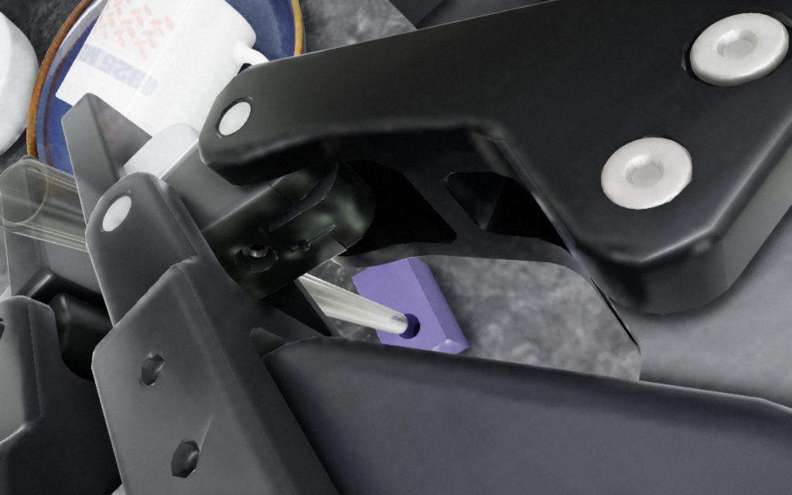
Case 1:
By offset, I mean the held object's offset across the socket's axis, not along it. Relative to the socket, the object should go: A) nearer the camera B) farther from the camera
A

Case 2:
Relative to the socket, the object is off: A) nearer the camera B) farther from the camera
B

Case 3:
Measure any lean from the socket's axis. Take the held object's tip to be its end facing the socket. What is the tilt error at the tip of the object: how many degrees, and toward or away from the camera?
6° away from the camera
